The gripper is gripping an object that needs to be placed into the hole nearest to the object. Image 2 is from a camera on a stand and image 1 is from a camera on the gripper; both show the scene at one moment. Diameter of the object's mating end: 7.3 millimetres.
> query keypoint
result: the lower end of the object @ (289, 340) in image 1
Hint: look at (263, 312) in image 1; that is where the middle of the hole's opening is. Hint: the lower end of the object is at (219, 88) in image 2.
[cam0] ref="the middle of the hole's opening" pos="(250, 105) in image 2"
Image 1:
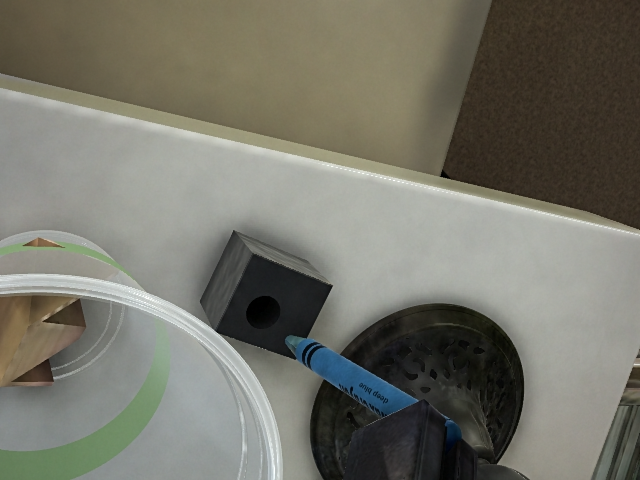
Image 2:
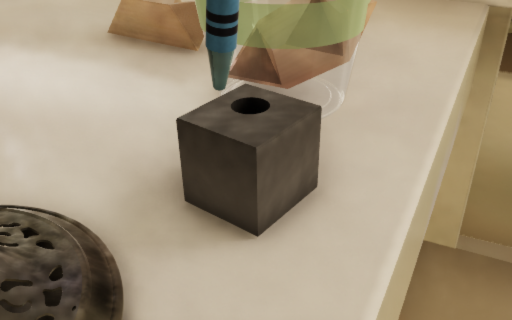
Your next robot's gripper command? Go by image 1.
Tilt the object's back end 8 degrees left and 7 degrees toward the bottom of the picture, pivoting on its leading end. Move the object 6 mm left and 7 mm toward the top of the picture. Then guide it straight in.
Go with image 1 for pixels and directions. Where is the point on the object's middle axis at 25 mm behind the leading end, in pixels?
(326, 363)
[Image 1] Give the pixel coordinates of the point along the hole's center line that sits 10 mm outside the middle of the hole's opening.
(271, 324)
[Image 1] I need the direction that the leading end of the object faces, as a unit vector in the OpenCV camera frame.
[-0.45, -0.13, 0.88]
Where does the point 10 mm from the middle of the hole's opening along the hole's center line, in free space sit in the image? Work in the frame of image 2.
(249, 72)
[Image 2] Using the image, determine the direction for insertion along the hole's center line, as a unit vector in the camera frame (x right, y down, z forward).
[0.02, 0.85, 0.52]
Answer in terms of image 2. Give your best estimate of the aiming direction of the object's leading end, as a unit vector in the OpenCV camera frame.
[-0.08, 0.76, 0.65]
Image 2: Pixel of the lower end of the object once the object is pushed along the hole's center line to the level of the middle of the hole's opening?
(220, 113)
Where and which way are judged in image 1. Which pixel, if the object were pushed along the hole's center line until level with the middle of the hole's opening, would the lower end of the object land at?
(282, 330)
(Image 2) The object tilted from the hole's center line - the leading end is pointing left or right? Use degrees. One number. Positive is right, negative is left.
-5
